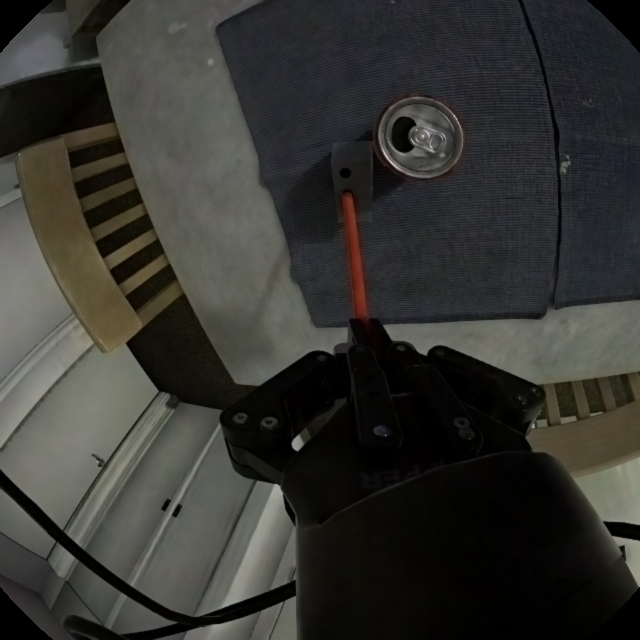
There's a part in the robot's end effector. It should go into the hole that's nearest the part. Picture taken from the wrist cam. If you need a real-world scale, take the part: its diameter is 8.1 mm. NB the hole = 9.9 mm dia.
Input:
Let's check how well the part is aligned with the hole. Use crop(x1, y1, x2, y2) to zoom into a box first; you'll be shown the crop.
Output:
crop(290, 150, 390, 250)
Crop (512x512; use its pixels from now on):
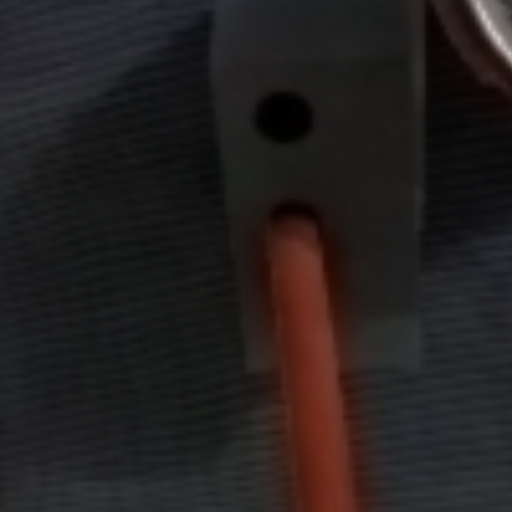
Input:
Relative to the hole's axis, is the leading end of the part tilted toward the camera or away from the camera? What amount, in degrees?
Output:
Toward, 9.0°
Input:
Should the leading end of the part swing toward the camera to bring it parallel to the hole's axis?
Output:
No
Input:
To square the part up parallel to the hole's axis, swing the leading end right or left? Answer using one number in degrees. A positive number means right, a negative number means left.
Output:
5.9
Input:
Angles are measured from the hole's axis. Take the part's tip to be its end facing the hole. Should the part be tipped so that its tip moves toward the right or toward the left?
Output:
Its tip should move toward the right.
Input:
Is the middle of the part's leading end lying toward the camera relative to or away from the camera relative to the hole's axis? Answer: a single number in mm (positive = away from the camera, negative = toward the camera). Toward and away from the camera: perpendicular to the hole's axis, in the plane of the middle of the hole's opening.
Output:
-4.4
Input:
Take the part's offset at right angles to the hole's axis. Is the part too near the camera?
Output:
Yes
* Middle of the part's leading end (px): (291, 229)
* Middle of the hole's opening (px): (293, 225)
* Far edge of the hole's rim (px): (293, 248)
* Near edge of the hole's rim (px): (294, 201)
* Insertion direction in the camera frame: [0.08, -0.86, 0.51]
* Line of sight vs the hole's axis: 34.1°
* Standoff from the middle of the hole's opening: 7.9 mm
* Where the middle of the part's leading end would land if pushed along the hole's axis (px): (292, 204)
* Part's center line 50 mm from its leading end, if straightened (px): (286, 429)
